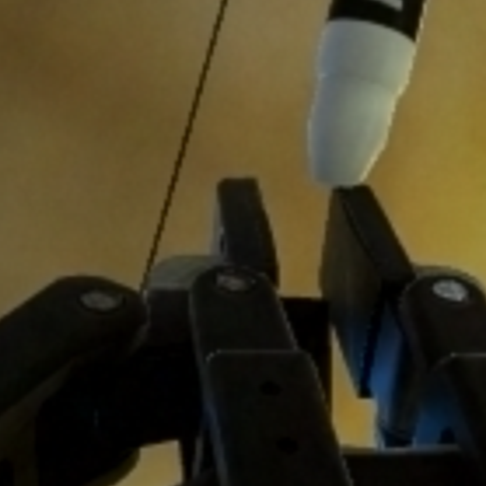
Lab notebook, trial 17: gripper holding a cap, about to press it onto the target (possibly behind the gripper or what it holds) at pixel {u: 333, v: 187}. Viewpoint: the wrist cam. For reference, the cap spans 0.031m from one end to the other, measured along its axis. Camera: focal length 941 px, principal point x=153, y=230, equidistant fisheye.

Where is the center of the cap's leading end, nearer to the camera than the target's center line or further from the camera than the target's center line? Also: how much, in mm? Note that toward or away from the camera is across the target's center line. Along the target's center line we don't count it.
Unclear from this view: probably between 3.0 mm nearer and 16.0 mm further. A closer look or another angle would help.
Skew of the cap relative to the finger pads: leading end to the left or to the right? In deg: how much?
Can't tell exactly from this view: probably between 47.0° left and 11.0° right. I'd look again from closer, or from another side.
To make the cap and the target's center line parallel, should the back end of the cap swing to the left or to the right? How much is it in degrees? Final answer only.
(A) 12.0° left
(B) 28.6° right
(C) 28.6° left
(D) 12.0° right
A
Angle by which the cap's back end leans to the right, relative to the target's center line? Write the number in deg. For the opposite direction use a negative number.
12.0
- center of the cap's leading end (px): x=287, y=296
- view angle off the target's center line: 82.1°
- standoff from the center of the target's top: 20.7 mm
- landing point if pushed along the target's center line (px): x=318, y=184
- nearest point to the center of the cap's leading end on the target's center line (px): x=302, y=300
